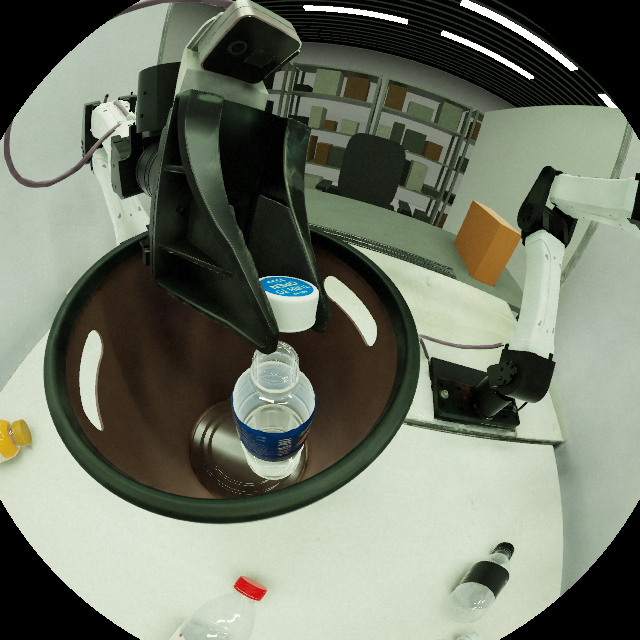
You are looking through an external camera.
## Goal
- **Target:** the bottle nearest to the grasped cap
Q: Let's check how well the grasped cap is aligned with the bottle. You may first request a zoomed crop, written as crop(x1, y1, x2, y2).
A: crop(180, 230, 340, 390)
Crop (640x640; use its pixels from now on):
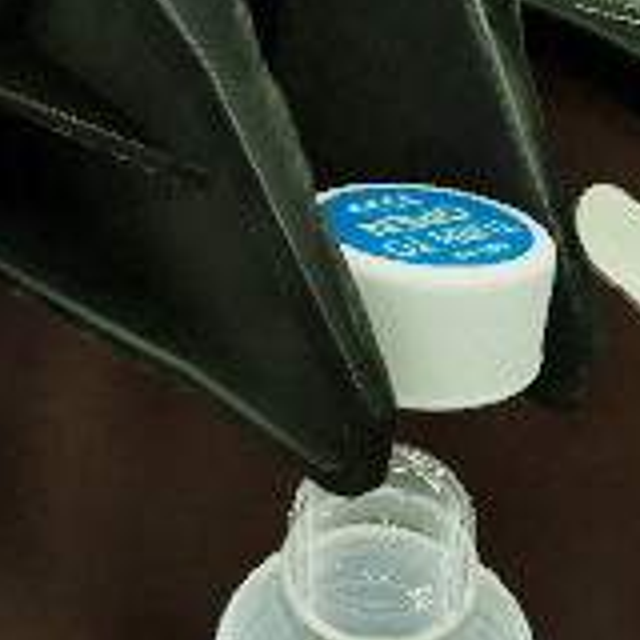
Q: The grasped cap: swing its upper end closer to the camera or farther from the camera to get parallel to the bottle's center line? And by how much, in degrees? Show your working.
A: Lower end at [409, 342]
10 mm back along its center line: [419, 263]
If it were straight, that would be at [417, 277]
The difference has a component of 16.5 px farther from the camera
At about 5.68 px/mm, that's 16.5 / 5.68 = 2.9 mm
Its upper end leans asin(2.9 / 10) = 17° that way, so its lower end points closer to the camera
Answer: 17 deg closer
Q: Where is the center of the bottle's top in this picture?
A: [382, 506]
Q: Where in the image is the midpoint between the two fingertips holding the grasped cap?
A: [507, 347]
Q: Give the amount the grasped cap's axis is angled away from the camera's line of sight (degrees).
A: 63
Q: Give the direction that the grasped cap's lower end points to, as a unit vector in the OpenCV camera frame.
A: [-0.17, 0.88, 0.44]
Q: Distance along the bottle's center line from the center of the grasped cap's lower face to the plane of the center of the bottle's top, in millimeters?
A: 32.7 mm
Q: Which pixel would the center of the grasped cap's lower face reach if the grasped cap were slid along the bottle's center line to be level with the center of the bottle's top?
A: [392, 510]
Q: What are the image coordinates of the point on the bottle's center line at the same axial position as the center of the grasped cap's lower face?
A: [397, 337]
